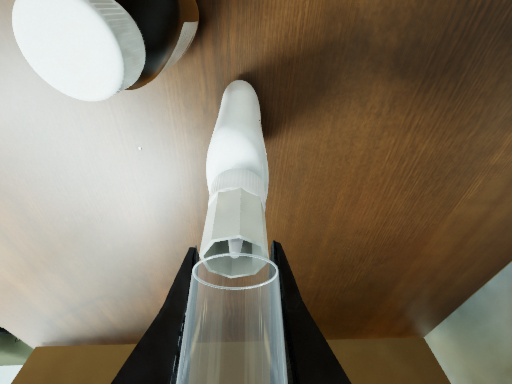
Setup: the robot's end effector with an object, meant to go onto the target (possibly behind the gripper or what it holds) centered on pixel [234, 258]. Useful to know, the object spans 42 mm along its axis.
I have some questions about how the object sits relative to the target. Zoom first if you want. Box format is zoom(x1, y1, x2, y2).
zoom(110, 174, 320, 384)
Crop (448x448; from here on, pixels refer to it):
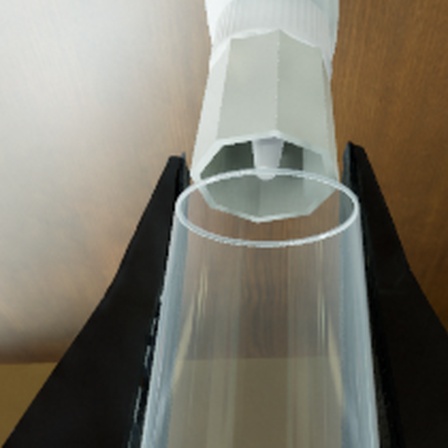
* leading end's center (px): x=268, y=210
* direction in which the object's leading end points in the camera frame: [-0.03, -0.75, 0.66]
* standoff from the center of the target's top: 0.35 cm
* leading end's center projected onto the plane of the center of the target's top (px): x=269, y=193
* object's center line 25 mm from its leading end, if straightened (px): x=262, y=379
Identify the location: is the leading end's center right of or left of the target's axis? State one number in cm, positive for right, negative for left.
0.06
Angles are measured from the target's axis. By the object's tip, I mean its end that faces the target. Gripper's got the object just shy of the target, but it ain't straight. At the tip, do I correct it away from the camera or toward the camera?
Away
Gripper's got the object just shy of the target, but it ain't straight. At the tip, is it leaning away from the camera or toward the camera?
Toward
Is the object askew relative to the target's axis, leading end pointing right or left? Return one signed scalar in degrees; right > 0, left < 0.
-1
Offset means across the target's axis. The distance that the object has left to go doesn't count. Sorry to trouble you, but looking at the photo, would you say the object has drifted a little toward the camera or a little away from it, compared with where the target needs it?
away
